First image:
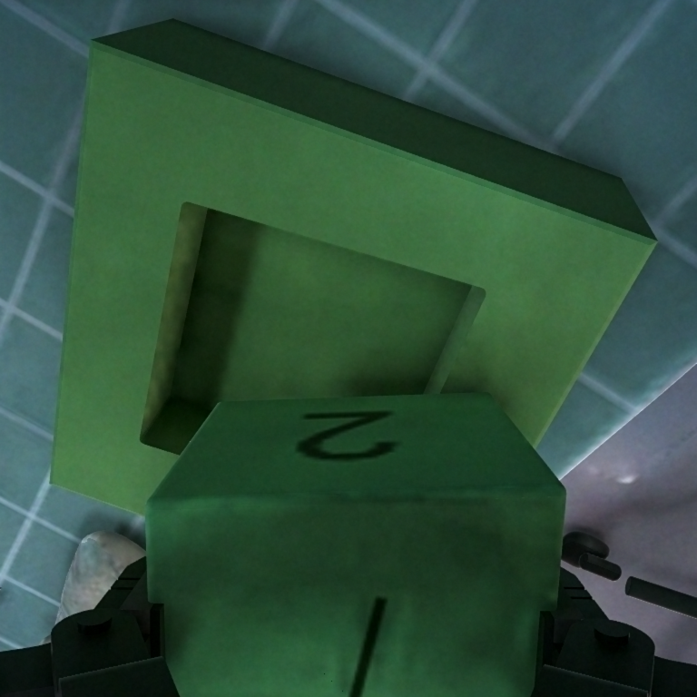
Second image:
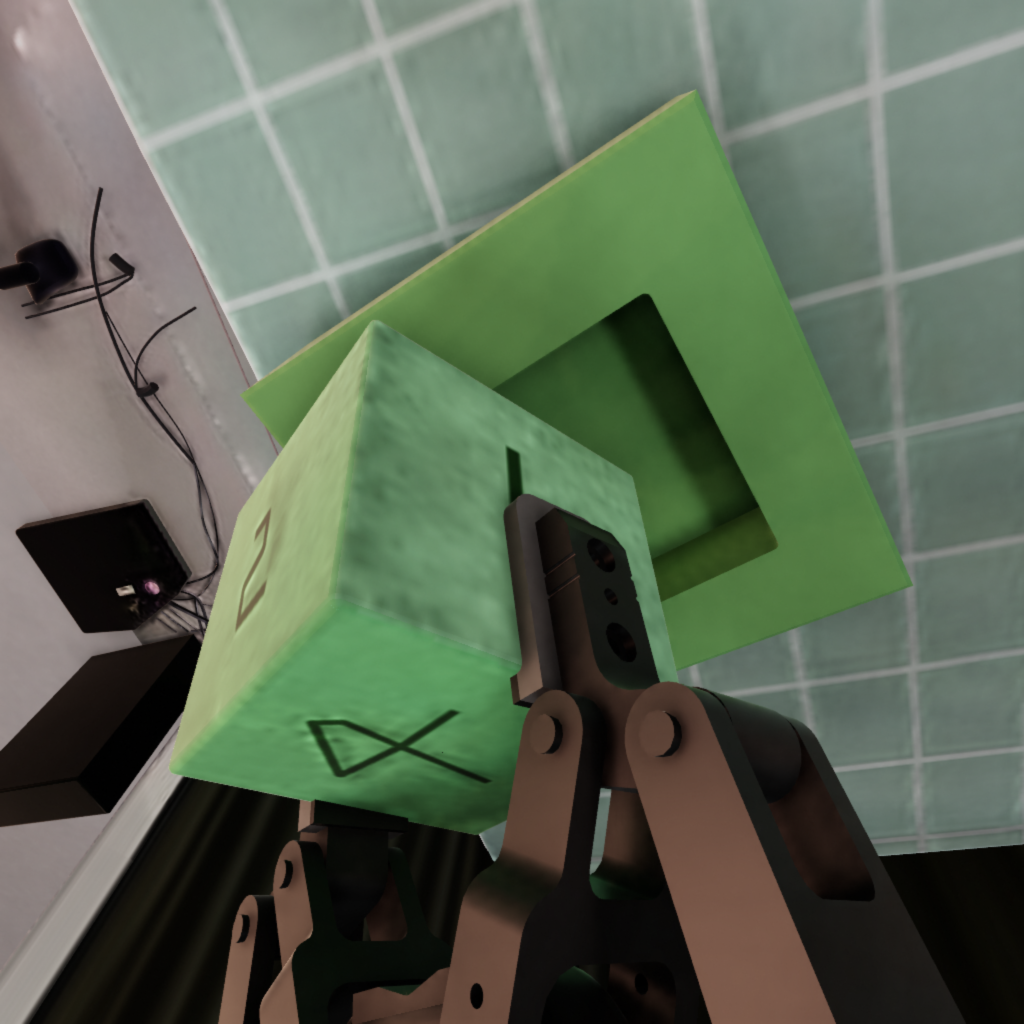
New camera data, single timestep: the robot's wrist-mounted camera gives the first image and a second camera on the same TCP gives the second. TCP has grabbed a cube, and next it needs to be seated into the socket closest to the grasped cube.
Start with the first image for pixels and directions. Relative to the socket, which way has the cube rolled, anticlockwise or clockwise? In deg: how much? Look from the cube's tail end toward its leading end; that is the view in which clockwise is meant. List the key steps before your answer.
Across its leading end, its midline runs from (218, 527) to (482, 532)
Matched to the socket, that would run from (224, 489) to (474, 569)
So it's rolled about 17° anticlockwise
Answer: 17° anticlockwise
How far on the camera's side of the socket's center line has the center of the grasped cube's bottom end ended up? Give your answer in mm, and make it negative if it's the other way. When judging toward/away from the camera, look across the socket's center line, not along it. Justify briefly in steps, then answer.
The first image: leading end at (350, 530), socket at (293, 374)
The second image: leading end at (435, 494), socket at (591, 499)
Let g be the gap along the axis, d the offset away from the first image's camera, and s the offset to the right in the first image
s ≈ 25.9 mm
In the first image it looks 30.7 mm out along the axis: 0.58 g + 0.81 d - 0.1 s = 30.7
In the second image it looks 0.5 mm out along the axis: 0.47 g - 0.74 d + 0.49 s = 0.5
Solving: g = 18.2 mm, d = 28.0 mm
Answer: -28.0
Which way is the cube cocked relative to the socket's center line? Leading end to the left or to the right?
Left
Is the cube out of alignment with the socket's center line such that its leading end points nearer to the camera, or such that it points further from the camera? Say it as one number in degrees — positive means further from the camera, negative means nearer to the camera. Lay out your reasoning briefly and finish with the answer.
If it were straight, the cube would be seen about 46° from end-on
It's seen about 25° from end-on
Its tail end leans 46 - 25 = 21° nearer to the camera, so its leading end points further from the camera
Answer: 21
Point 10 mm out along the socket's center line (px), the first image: (284, 396)
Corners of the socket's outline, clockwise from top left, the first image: (185, 185), (487, 291), (379, 525), (138, 441)
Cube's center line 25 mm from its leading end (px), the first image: (350, 579)
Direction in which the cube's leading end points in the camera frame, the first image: [0.00, -0.18, 0.98]
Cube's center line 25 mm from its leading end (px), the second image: (432, 580)
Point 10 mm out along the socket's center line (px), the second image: (590, 517)
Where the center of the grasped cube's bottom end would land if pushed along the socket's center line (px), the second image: (450, 462)
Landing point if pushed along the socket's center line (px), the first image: (361, 482)
